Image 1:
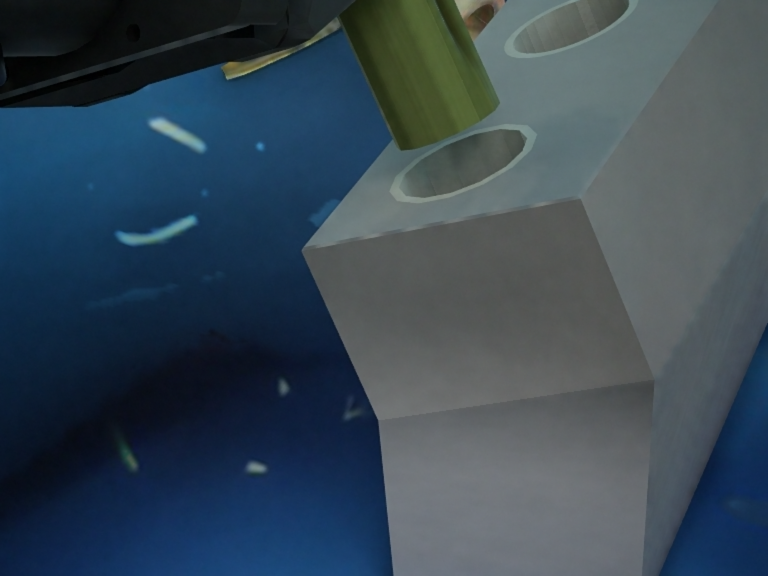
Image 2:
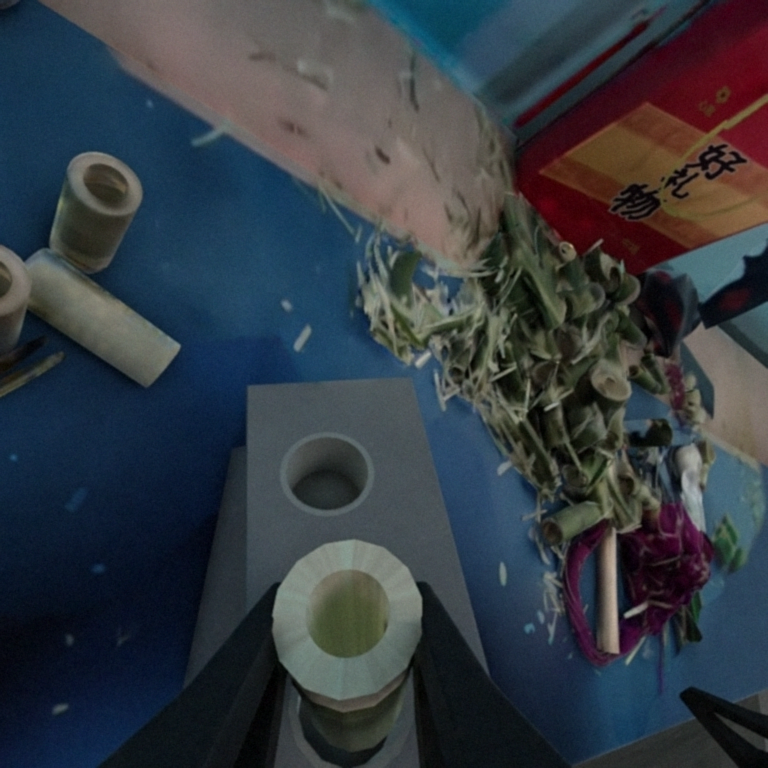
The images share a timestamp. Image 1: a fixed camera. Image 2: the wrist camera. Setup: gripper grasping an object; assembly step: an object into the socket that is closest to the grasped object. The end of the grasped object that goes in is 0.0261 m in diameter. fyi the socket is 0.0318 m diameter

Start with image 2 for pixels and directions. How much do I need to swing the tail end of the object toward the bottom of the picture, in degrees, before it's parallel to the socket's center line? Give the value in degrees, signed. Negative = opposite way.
5

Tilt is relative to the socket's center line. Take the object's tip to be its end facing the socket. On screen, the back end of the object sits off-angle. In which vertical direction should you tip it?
Down

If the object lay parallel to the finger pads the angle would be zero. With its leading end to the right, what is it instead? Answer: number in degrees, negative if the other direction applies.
0

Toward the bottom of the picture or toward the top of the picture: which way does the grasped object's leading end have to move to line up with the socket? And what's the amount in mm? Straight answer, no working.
Down, 0.4 mm

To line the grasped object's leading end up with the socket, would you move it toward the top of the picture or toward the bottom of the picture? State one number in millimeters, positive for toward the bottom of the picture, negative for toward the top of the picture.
0.4

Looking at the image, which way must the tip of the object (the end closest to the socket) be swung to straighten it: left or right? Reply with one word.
left

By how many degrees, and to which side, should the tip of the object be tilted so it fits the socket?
6° to the left
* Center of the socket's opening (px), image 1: [462, 162]
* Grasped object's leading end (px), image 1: [448, 125]
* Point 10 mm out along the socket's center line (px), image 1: [446, 125]
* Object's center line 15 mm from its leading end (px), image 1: [421, 66]
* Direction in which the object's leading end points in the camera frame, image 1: [0.41, 0.88, 0.24]
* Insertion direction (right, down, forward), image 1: [0.38, 0.85, 0.37]
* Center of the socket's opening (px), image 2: [352, 698]
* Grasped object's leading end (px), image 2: [355, 692]
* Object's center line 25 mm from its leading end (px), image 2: [353, 668]
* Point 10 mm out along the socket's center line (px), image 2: [355, 694]
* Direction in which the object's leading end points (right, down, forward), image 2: [-0.02, 0.69, 0.72]
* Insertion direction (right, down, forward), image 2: [-0.12, 0.63, 0.77]
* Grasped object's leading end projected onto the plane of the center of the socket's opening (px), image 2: [352, 697]
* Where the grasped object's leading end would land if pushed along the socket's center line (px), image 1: [464, 162]

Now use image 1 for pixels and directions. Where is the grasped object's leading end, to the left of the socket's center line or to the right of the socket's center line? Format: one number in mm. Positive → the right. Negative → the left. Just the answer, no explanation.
0.3
